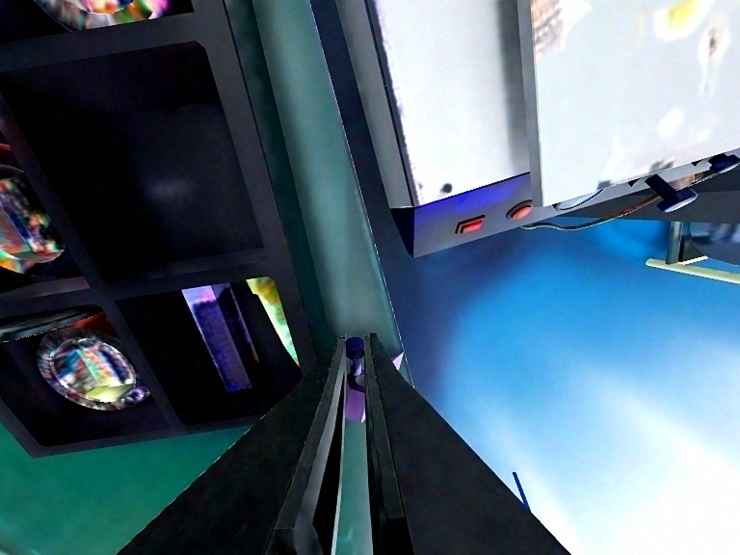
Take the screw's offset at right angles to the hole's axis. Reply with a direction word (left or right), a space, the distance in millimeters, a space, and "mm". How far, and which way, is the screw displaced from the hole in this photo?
left 4 mm

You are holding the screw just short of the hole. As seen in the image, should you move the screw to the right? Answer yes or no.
Yes

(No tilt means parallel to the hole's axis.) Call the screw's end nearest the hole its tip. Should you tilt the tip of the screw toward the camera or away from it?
toward

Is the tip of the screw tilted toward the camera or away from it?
away

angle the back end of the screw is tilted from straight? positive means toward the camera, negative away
+6°

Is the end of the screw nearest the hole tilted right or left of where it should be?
right

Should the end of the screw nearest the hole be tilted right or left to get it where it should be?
left

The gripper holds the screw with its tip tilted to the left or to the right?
The tip is tilted to the right.

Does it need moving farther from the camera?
No.

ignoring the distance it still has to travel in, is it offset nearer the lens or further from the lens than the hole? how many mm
further from the lens, 1 mm
